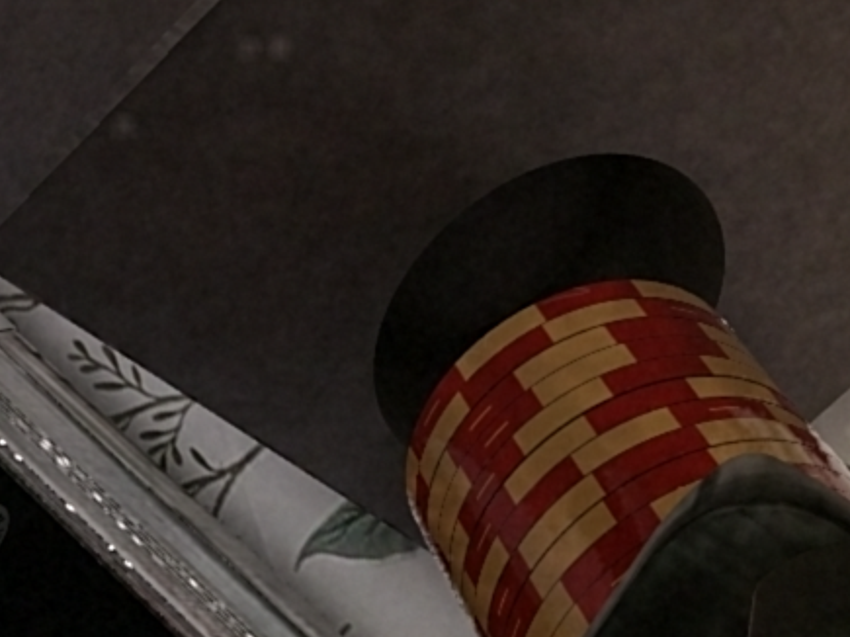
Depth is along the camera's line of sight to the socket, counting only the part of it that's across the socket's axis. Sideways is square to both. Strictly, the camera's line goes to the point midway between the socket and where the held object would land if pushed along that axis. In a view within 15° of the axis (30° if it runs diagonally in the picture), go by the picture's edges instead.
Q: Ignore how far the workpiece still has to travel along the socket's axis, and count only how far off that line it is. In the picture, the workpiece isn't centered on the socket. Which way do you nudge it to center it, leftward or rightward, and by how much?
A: Rightward, 5.3 mm
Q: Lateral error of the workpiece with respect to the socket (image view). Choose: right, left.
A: Left
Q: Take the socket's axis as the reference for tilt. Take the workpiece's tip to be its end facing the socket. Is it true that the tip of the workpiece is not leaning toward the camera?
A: Yes
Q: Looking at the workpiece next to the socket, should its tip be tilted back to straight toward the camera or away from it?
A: Its tip should be tilted back toward the camera.
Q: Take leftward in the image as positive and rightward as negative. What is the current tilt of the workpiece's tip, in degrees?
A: -2°
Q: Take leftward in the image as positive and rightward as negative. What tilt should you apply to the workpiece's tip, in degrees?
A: 2°
